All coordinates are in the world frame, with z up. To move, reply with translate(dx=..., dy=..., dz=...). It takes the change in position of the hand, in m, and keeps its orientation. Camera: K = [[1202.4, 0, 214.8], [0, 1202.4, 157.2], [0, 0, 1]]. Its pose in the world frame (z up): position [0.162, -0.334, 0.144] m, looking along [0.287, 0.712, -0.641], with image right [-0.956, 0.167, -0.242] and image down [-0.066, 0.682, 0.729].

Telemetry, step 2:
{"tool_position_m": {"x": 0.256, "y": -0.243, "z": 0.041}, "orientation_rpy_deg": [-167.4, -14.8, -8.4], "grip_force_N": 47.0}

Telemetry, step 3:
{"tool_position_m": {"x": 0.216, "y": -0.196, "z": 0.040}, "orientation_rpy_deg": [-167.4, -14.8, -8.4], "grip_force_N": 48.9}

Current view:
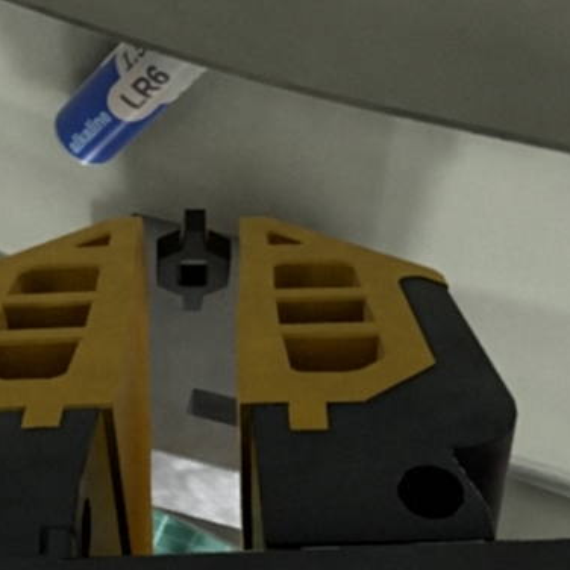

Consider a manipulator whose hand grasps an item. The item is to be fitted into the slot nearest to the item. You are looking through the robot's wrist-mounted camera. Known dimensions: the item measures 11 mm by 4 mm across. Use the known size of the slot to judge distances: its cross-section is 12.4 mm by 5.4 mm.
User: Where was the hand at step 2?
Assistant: {"x": 0.256, "y": -0.243, "z": 0.041}

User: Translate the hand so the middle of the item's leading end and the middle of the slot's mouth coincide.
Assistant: translate(dx=0.000, dy=0.030, dz=0.001)

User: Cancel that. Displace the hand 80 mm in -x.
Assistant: translate(dx=-0.080, dy=0.000, dz=0.000)
